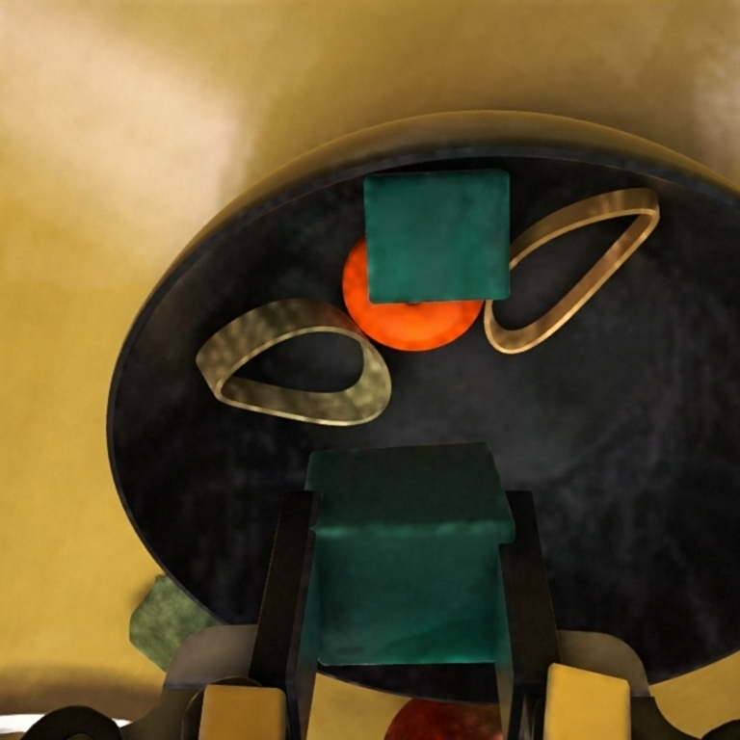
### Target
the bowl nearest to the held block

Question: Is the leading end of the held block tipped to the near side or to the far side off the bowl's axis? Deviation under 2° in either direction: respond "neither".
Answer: Far side

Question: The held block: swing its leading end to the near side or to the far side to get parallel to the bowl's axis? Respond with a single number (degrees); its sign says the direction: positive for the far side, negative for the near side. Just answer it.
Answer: -13

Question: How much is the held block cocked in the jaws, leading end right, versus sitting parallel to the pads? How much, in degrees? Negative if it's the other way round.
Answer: +2

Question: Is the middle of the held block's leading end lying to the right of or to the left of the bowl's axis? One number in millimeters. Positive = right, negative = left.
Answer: -15.9

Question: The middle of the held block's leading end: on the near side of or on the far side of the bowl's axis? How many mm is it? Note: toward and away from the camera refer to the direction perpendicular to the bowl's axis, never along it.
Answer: Near side, 12.8 mm

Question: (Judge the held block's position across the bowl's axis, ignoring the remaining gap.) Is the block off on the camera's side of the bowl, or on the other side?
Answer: the camera's side

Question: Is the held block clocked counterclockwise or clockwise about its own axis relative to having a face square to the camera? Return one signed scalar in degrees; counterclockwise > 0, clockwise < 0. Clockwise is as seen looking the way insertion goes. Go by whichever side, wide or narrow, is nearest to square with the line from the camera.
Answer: +10

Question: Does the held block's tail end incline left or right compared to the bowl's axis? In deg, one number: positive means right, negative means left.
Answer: 0

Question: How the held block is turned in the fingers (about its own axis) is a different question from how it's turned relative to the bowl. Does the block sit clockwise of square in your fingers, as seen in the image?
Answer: No

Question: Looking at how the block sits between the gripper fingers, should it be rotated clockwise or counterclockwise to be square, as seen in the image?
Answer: Clockwise
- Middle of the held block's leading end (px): (404, 507)
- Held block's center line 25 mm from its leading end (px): (397, 589)
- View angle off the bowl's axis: 48°
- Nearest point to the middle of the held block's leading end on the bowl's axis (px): (479, 549)
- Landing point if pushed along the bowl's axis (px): (406, 464)
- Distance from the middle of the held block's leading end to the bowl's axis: 20.4 mm
